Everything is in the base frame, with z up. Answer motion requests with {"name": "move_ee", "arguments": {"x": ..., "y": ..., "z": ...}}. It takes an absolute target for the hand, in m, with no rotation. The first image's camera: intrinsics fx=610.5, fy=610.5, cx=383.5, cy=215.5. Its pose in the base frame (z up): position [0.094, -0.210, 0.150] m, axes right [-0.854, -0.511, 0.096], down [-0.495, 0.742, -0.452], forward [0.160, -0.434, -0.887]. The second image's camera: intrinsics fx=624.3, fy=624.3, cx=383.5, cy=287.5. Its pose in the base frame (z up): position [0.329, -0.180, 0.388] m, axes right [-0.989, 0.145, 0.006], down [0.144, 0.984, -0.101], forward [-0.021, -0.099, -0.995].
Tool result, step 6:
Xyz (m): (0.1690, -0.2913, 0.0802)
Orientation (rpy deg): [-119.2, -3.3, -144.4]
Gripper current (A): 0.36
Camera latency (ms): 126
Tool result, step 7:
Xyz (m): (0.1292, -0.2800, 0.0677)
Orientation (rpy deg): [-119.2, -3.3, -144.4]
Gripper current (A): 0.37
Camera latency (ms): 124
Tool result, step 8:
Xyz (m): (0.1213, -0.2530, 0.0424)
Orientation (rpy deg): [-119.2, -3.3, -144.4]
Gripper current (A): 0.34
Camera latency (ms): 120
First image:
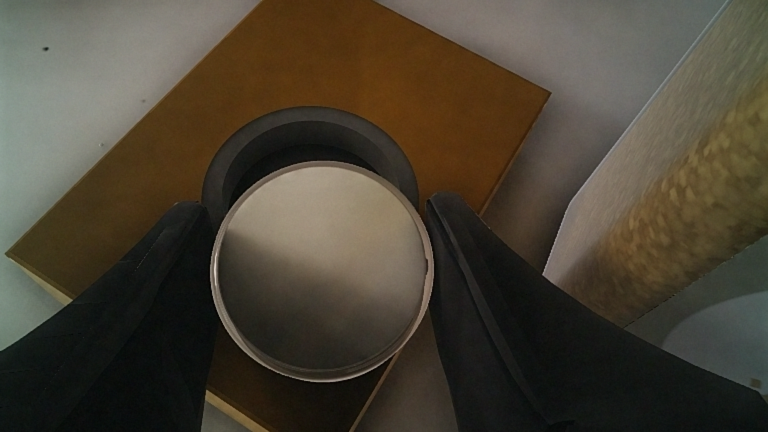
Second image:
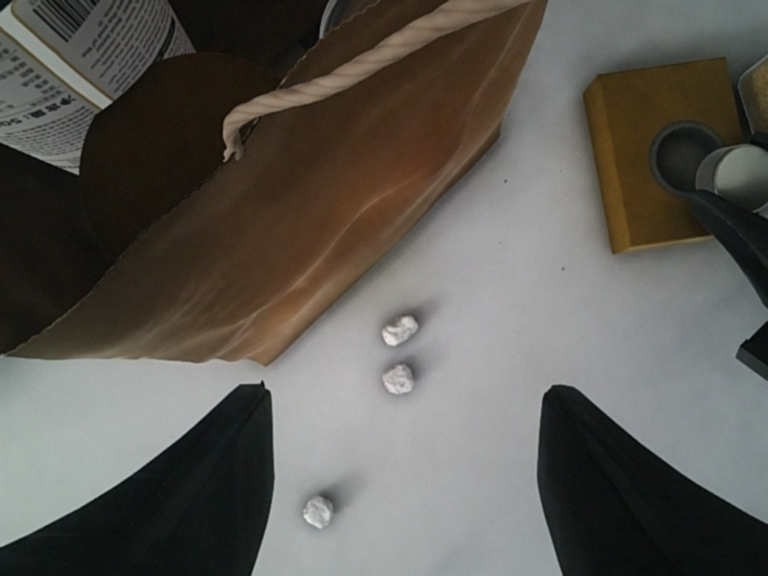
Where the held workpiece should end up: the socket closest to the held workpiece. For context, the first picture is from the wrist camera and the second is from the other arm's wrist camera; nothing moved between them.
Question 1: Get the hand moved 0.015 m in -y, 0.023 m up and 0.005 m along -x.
{"name": "move_ee", "arguments": {"x": 0.1163, "y": -0.2680, "z": 0.0654}}
